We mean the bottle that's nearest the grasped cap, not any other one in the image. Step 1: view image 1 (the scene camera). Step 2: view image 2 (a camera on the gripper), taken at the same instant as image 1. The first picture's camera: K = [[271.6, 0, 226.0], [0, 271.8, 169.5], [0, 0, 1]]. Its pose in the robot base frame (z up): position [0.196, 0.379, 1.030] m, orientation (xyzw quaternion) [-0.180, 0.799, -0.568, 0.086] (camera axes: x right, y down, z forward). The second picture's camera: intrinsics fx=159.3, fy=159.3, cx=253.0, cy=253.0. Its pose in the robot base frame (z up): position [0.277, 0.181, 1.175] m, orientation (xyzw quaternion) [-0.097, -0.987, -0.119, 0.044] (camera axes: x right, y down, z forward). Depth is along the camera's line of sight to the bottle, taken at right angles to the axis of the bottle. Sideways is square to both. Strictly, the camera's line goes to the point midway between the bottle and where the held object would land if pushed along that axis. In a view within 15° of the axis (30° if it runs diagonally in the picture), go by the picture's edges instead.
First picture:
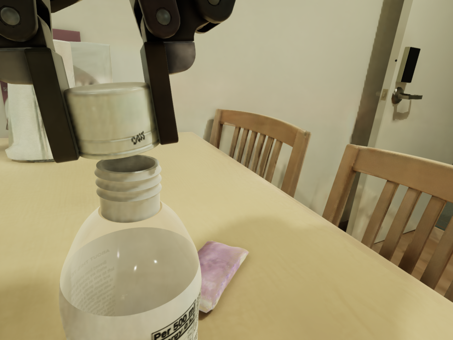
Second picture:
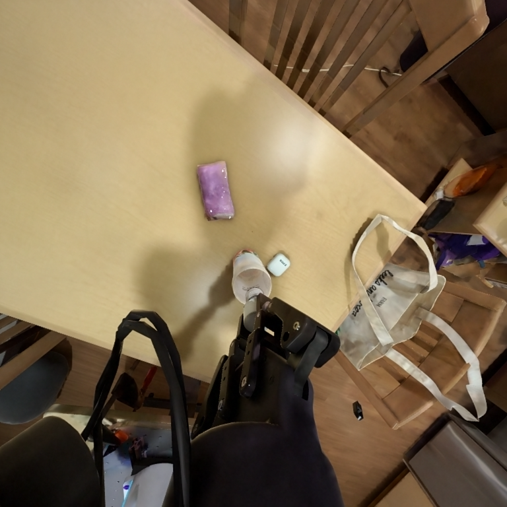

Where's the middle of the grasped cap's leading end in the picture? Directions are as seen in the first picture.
[120, 145]
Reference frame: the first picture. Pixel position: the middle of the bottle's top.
[128, 163]
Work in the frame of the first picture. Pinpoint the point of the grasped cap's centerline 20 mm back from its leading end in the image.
[110, 95]
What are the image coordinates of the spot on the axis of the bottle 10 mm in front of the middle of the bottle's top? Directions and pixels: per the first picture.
[127, 140]
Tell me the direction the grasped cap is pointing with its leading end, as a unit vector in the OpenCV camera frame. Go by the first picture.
[0.04, 0.91, 0.40]
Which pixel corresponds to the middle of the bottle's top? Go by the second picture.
[256, 304]
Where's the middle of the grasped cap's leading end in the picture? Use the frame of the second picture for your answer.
[256, 308]
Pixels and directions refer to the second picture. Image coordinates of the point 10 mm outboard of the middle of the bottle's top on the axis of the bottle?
[257, 308]
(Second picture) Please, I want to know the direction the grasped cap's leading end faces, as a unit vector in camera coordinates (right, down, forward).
[-0.06, -0.34, 0.94]
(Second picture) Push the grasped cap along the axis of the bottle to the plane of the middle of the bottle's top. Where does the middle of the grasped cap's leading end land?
[255, 305]
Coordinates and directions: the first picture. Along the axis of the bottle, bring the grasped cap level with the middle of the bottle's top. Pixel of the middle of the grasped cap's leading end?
[121, 163]
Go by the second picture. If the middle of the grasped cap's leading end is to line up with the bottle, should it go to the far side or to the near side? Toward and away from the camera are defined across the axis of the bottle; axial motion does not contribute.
near side
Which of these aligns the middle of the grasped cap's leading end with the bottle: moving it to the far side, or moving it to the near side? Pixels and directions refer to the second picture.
near side
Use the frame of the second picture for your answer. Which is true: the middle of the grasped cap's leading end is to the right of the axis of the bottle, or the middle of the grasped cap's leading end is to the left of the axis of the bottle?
left
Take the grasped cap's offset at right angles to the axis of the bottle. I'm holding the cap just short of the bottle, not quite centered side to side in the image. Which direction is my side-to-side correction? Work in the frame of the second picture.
Rightward.
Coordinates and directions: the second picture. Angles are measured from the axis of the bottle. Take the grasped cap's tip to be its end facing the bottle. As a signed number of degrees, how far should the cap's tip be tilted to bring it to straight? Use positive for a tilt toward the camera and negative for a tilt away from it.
-6°
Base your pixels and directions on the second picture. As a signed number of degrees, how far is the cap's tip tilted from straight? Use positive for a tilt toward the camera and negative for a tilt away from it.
+6°
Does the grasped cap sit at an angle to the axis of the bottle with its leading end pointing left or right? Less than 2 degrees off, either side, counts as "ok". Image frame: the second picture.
right
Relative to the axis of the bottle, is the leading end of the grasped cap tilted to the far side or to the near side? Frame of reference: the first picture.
far side
